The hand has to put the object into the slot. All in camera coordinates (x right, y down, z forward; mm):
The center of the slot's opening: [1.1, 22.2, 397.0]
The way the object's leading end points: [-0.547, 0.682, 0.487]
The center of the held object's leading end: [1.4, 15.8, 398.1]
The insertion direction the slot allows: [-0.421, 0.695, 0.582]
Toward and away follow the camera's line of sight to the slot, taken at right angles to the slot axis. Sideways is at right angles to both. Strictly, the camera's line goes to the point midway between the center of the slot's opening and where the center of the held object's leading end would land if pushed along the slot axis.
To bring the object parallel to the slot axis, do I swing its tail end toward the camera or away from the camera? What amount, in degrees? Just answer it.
Toward, 7°
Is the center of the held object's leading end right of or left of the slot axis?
Left
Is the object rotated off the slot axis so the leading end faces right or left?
Left
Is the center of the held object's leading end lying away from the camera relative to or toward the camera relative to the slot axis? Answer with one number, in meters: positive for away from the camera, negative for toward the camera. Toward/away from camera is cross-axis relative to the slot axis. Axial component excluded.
0.004
